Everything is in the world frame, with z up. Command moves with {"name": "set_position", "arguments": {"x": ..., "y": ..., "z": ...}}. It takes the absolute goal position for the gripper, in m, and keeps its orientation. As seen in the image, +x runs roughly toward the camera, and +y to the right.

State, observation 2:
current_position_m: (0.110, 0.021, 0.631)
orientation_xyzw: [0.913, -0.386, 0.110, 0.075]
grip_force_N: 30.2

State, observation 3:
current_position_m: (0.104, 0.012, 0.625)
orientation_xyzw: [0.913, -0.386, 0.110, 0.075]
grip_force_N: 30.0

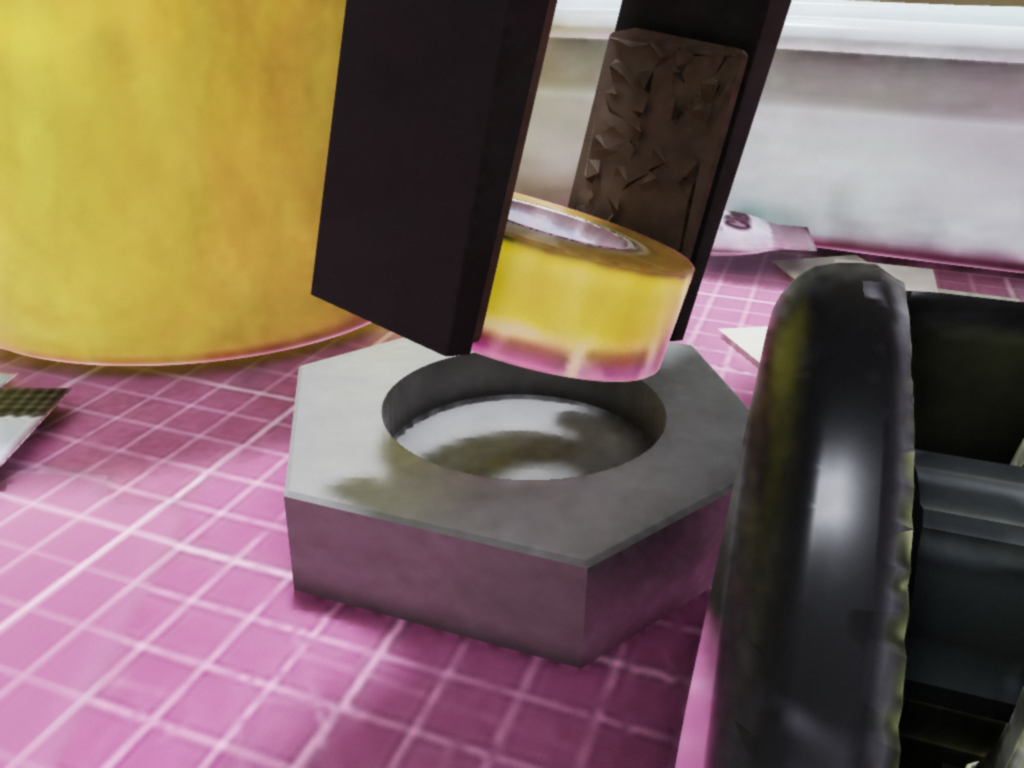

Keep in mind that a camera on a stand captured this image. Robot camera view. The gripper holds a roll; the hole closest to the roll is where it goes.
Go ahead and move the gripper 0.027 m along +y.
{"name": "set_position", "arguments": {"x": 0.104, "y": 0.039, "z": 0.625}}
